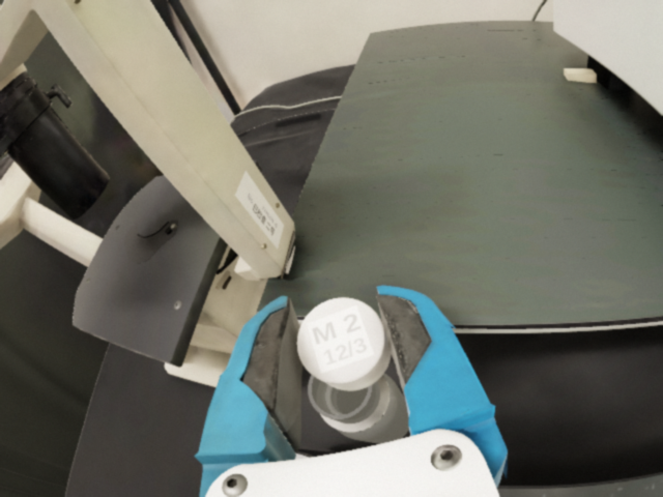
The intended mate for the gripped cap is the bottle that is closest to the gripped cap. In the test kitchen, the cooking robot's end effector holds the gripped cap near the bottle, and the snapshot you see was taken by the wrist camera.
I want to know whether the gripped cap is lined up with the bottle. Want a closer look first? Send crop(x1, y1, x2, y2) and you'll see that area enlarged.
crop(250, 220, 490, 460)
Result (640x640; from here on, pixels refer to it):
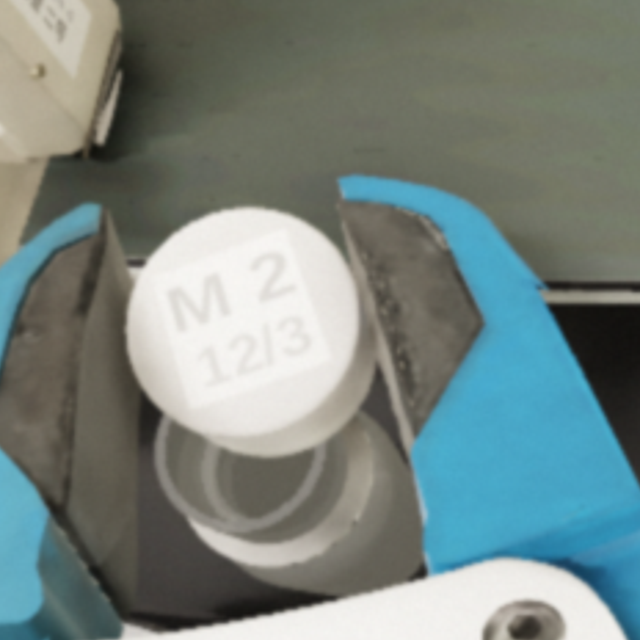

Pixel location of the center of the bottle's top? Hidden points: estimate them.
(238, 445)

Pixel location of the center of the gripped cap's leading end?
(269, 350)

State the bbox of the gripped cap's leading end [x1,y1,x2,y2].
[166, 248, 377, 456]

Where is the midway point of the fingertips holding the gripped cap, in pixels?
(239, 239)

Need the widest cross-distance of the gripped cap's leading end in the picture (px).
214

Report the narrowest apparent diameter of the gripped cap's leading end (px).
203

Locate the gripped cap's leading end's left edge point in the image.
(165, 359)

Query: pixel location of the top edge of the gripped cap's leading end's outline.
(264, 249)

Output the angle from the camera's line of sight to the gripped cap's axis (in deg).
16

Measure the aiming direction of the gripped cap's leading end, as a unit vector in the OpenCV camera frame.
[0.24, 0.48, 0.84]

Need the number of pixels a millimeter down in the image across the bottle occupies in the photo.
4.9

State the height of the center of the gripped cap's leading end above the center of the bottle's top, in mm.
8

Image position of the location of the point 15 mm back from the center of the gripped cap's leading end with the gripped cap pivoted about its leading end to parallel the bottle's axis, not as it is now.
(248, 324)

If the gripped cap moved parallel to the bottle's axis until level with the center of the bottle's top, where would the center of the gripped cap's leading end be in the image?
(279, 362)

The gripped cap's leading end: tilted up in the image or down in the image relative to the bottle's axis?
Up

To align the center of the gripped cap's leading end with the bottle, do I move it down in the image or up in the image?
Down

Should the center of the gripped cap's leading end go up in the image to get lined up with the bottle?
No

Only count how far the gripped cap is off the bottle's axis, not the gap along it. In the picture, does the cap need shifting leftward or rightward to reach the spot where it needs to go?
It needs shifting leftward.
